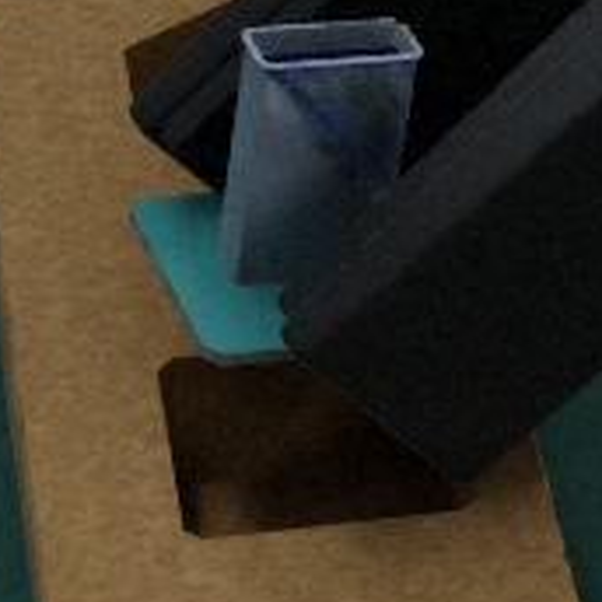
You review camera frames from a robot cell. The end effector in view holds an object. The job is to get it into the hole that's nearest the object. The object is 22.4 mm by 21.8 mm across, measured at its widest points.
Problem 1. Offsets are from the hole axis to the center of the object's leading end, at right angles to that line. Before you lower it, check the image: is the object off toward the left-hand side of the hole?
Yes
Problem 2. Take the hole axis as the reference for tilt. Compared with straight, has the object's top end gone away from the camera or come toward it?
Away
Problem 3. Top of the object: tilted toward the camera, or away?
Away
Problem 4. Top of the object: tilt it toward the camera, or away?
Toward
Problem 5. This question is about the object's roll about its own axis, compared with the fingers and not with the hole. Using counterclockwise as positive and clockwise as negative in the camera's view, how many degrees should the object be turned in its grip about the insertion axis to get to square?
+5°
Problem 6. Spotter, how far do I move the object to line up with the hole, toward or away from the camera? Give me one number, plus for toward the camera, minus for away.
+3.1 mm
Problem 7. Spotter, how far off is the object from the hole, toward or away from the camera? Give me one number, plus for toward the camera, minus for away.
-3.1 mm
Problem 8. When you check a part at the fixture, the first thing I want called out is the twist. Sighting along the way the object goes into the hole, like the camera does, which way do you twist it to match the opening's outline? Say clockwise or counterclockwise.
clockwise
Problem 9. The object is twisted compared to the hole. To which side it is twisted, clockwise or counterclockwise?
Counterclockwise
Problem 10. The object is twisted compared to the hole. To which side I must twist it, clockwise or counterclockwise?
Clockwise
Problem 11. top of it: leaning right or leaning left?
right
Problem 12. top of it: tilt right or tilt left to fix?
left
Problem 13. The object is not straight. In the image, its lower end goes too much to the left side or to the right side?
left
